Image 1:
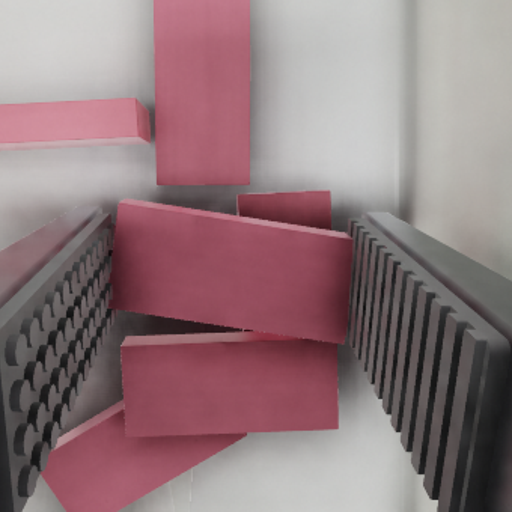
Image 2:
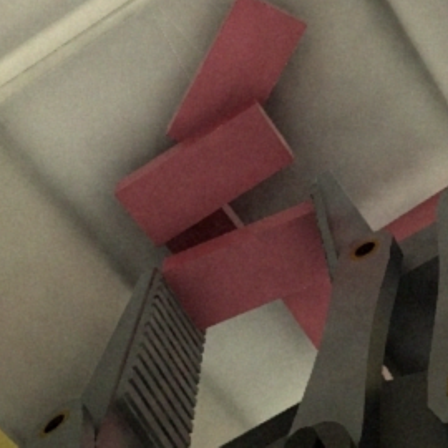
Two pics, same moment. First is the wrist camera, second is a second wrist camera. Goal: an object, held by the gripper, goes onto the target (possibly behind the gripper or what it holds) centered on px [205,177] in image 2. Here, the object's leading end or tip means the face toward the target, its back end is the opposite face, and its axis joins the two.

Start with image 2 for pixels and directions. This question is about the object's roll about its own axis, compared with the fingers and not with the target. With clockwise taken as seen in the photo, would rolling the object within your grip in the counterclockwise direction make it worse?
No
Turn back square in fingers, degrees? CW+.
-8°
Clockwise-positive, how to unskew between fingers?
-8°
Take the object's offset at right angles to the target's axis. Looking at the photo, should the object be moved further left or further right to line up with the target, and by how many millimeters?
Further left, 12.3 mm
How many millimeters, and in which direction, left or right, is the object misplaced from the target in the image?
12.3 mm, right
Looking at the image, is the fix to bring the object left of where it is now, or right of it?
The fix is to bring it left.
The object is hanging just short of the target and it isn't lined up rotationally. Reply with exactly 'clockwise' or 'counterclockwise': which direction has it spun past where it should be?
clockwise
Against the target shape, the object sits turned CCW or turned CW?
CW
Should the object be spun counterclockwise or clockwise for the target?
Counterclockwise
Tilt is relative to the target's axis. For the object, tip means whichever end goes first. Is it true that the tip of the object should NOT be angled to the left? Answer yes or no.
no
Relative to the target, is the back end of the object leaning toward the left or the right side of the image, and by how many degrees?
Toward the left side, 2 degrees
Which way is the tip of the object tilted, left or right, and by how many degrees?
Right, 2 degrees
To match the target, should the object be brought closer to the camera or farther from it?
Closer
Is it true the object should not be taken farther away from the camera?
Yes
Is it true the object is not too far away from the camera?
No
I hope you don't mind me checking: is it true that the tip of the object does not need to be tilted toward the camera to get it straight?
No
